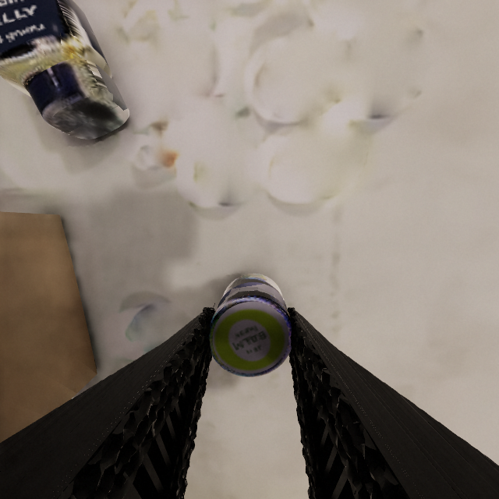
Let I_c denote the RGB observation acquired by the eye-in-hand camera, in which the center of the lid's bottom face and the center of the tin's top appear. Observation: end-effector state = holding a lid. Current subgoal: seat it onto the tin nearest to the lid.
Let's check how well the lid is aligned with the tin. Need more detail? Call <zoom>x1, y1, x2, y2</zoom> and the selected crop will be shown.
<zoom>170, 240, 300, 370</zoom>
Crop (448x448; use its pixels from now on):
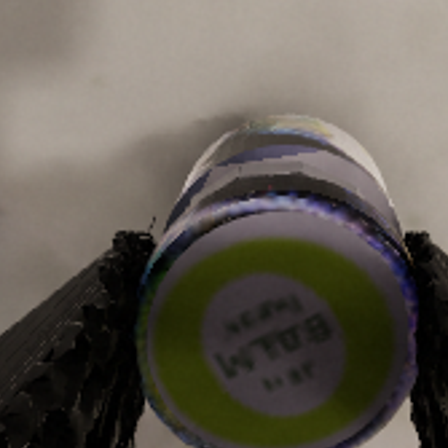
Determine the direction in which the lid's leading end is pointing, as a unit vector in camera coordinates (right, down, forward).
[0.03, -0.12, 0.99]
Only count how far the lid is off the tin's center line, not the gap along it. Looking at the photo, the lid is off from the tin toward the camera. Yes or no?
No
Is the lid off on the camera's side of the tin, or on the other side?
the other side
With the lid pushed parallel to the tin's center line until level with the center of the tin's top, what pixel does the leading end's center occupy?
(277, 300)
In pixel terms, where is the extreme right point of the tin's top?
(398, 292)
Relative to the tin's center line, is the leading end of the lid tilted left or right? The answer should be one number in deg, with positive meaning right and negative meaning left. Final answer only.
0
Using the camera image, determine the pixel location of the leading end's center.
(277, 310)
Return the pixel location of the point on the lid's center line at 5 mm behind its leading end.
(276, 331)
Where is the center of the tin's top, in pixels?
(279, 285)
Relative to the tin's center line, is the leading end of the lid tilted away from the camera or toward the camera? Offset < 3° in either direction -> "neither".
neither
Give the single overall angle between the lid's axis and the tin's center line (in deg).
1°
